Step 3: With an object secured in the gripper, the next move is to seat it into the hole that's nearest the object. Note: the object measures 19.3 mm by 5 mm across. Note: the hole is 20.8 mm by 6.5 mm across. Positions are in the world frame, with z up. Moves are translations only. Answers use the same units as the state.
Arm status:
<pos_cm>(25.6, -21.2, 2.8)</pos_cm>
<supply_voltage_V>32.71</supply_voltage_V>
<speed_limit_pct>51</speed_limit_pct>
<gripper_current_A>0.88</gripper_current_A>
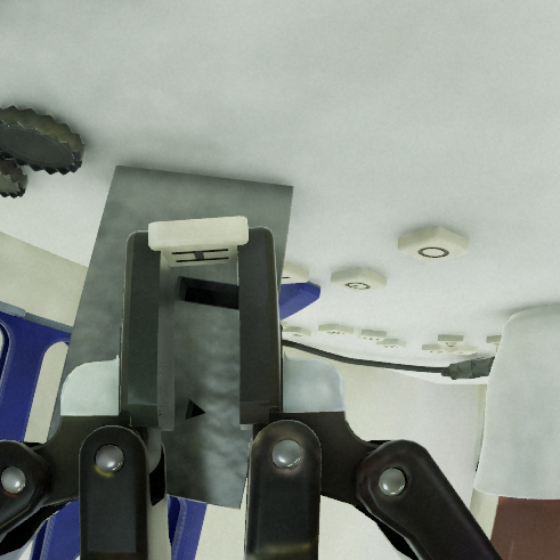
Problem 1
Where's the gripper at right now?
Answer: (25.6, -21.2, 2.8)

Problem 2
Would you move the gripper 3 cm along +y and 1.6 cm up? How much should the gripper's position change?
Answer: (0.0, 3.0, 1.6)
